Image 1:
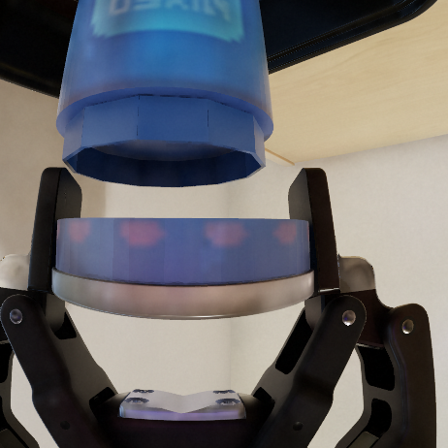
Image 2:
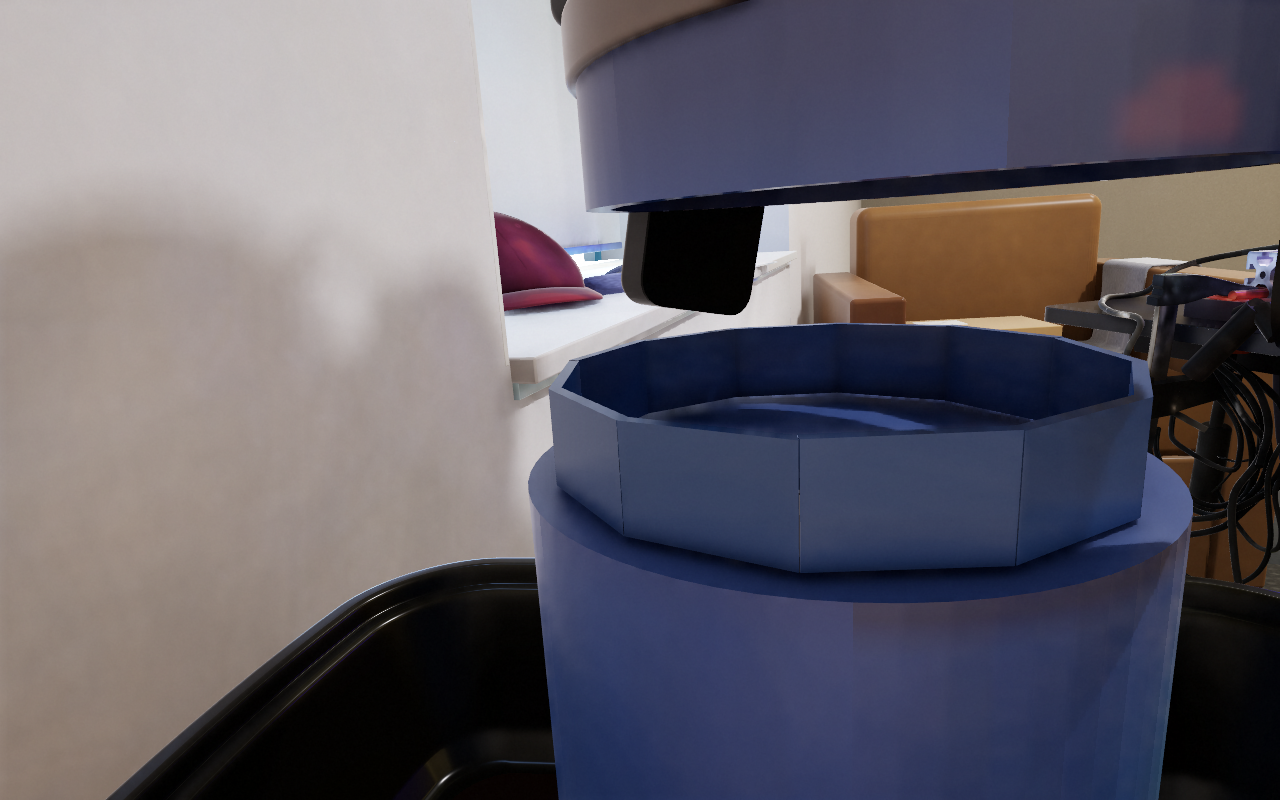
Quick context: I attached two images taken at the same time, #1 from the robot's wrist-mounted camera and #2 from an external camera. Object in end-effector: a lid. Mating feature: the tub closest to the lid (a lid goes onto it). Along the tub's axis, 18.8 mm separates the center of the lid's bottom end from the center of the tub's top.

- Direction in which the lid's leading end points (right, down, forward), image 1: [0.00, -0.95, 0.30]
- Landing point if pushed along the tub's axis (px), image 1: (182, 166)

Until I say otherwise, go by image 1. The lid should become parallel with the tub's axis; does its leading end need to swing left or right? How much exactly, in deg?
0.6 degrees left
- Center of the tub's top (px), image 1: (164, 171)
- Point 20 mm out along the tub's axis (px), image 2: (823, 186)
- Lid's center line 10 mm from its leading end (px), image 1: (183, 260)
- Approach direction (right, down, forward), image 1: [-0.01, -0.95, 0.30]

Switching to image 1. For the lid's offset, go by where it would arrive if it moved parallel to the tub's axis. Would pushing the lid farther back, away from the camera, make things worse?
No

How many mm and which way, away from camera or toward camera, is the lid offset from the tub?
7.5 mm toward the camera.
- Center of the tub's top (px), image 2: (824, 359)
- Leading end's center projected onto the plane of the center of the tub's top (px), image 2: (906, 355)

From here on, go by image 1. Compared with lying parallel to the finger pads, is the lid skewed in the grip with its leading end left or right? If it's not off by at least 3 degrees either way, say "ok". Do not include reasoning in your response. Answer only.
ok
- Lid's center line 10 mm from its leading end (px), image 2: (911, 96)
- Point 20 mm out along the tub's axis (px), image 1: (163, 232)

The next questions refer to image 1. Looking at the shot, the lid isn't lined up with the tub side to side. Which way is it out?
Right
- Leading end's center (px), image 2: (910, 191)
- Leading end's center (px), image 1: (183, 227)

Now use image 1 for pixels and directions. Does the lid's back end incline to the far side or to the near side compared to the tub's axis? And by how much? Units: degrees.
0.1 degrees to the near side

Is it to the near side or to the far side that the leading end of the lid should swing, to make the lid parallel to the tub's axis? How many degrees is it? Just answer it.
0.1 degrees to the near side
